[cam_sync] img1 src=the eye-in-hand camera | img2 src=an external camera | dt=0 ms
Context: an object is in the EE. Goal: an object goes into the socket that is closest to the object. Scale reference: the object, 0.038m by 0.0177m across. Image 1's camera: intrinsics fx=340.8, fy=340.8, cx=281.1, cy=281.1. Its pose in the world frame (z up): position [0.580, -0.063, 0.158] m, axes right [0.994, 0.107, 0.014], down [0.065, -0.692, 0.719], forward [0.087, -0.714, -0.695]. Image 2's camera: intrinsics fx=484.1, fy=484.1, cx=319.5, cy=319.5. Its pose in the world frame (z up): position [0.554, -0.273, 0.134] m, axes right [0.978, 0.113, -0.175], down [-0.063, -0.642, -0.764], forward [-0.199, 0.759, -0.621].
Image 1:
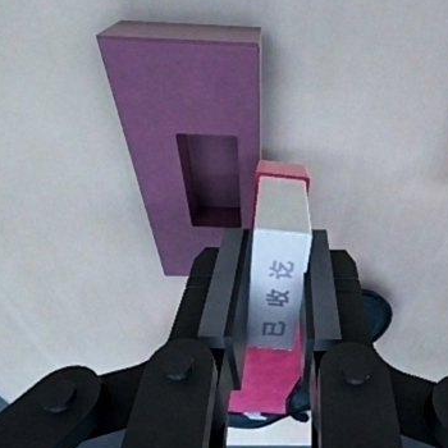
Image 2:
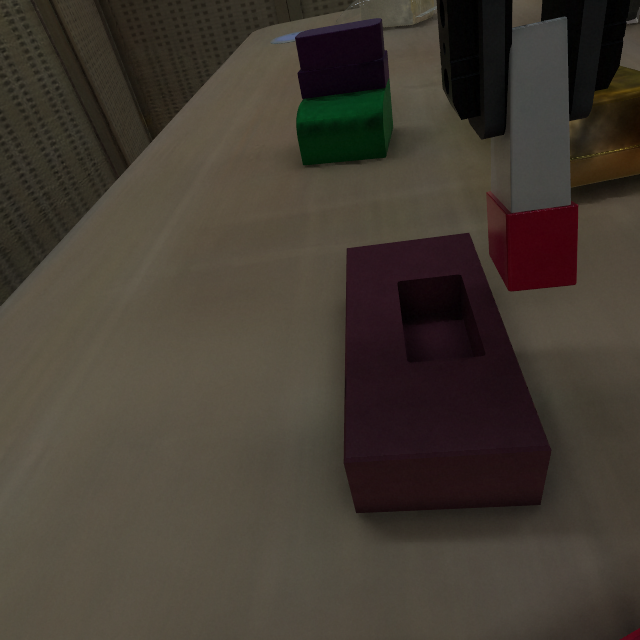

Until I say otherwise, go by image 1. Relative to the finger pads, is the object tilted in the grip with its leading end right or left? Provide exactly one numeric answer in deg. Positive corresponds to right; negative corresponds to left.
-2
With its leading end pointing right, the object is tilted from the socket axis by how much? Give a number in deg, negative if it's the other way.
3
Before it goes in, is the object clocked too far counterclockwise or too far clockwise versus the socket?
clockwise
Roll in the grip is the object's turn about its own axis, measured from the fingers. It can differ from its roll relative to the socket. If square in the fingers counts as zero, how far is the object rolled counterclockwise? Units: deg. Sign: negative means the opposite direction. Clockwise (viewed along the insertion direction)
-6
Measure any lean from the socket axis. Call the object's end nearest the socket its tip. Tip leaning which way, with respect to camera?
Away from the camera.
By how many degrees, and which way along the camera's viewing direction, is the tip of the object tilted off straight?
16° away from the camera
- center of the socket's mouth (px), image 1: (212, 185)
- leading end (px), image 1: (277, 211)
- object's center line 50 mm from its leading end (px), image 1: (276, 267)
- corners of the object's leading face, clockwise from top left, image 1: (259, 159), (306, 164), (293, 256), (252, 252)
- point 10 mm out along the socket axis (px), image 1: (209, 198)
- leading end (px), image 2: (527, 268)
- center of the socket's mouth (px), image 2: (436, 314)
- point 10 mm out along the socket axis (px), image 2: (435, 290)
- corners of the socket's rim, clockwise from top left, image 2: (397, 281), (460, 274), (486, 355), (407, 362)
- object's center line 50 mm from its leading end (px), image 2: (524, 93)
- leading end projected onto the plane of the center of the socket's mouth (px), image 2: (523, 307)
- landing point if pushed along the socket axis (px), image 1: (277, 190)
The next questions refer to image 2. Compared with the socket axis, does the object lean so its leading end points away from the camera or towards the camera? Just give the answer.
towards
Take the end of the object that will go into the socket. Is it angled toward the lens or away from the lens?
Toward the lens
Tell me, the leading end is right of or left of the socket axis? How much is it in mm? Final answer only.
right, 28 mm
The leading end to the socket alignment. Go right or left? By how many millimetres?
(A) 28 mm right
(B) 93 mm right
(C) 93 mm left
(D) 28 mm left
D
